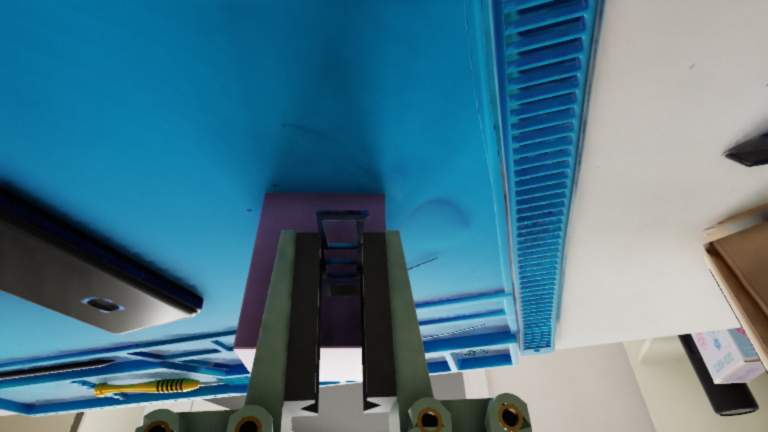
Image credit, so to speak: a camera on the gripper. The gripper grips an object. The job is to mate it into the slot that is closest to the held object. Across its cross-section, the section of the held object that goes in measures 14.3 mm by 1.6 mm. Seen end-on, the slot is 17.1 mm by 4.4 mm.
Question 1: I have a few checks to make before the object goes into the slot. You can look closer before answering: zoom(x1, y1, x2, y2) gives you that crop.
zoom(280, 190, 410, 320)
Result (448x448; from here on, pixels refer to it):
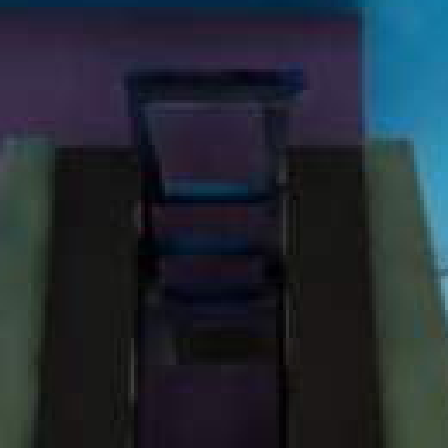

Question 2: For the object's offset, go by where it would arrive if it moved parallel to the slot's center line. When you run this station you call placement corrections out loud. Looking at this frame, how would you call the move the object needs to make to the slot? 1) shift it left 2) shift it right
2

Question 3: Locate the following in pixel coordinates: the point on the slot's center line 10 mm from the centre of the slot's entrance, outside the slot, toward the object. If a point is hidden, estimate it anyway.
[247, 299]

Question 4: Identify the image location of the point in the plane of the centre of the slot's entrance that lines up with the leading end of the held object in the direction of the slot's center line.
[214, 306]

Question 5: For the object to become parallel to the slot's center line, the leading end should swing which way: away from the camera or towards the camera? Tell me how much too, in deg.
Away, 1°

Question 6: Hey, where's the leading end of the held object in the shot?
[213, 296]

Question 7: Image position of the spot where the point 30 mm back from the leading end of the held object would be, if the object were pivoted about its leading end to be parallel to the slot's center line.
[198, 132]

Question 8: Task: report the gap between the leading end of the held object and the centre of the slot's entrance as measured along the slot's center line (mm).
2.1 mm

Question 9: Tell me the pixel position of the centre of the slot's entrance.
[249, 345]

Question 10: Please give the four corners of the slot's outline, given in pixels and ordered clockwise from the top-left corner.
[170, 327], [329, 326], [330, 364], [167, 364]

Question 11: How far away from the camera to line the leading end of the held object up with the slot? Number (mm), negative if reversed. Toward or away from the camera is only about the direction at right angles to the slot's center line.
-5.1

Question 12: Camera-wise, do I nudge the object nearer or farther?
nearer
